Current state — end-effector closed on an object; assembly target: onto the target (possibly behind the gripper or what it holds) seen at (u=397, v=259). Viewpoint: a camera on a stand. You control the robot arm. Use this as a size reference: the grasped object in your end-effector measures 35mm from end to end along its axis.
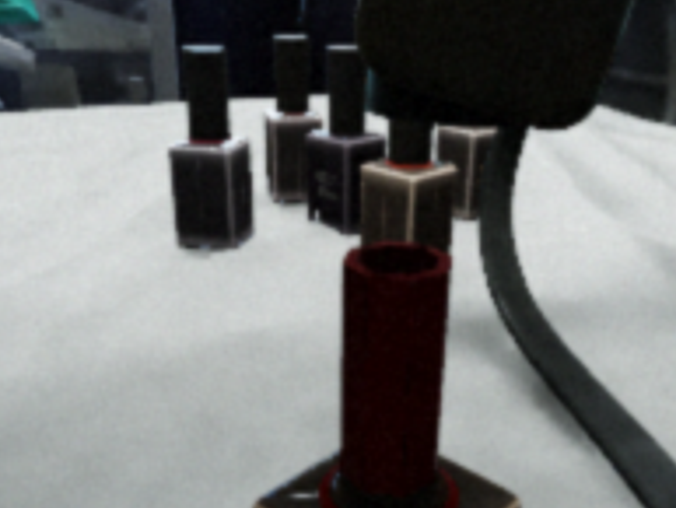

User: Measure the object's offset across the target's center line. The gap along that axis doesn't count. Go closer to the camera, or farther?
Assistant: Closer.
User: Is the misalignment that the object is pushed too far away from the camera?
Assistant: Yes
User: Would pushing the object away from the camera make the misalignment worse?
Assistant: Yes
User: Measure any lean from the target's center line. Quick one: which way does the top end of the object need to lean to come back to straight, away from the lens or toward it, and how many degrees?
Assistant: Toward the lens, 3°
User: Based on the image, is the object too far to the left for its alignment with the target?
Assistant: No
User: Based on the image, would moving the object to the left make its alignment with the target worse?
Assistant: No
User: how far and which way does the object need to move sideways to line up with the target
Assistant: 4.2 mm left
